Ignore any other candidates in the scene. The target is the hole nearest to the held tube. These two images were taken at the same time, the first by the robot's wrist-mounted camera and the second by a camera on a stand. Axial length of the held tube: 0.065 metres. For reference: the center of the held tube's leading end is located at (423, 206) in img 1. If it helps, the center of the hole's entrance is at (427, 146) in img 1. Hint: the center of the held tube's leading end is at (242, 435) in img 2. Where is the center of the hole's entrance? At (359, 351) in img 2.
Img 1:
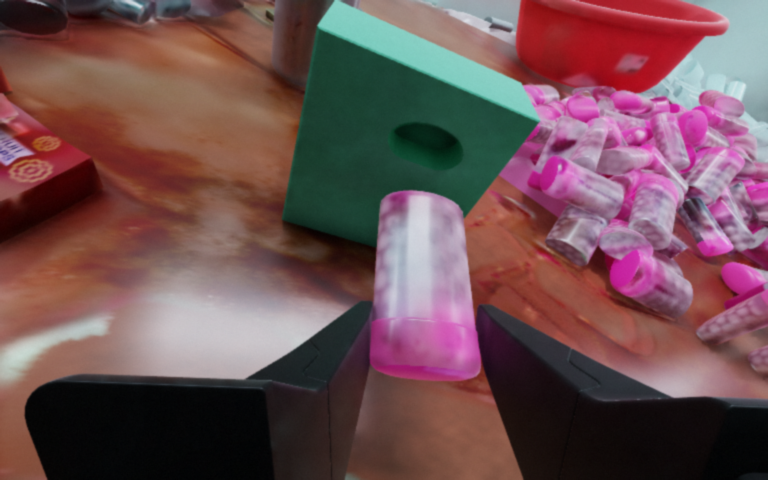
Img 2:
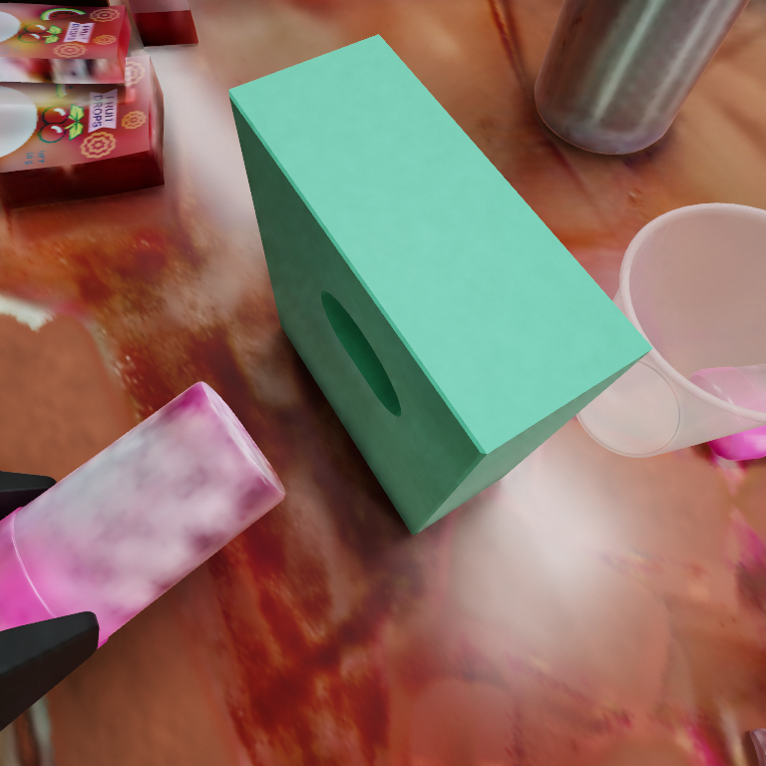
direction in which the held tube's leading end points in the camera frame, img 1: [0.04, -0.86, 0.51]
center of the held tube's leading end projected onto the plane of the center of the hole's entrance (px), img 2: (361, 369)

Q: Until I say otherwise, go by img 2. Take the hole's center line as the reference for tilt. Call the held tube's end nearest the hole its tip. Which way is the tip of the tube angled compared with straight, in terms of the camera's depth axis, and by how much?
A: Toward the camera, 7.9°

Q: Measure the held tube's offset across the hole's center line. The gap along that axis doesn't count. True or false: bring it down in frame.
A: False

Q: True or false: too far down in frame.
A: True
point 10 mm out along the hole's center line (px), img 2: (322, 370)
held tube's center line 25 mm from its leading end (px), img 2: (153, 502)

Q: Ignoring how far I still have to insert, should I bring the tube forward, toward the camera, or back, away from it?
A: I should bring it forward.

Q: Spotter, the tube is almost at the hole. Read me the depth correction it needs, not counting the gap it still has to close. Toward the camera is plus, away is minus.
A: +6.8 mm
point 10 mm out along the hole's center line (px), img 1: (427, 158)

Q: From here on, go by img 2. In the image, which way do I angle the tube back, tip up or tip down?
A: Tip down

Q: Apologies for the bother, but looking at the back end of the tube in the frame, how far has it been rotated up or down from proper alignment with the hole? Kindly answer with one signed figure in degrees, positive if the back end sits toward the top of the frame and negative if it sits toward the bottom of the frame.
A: -8.8°
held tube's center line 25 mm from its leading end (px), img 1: (424, 261)
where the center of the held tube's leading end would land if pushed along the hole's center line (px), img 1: (422, 160)
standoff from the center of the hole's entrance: 32.7 mm

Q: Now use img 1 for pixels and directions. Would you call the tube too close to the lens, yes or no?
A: No

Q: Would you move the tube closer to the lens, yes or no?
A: Yes
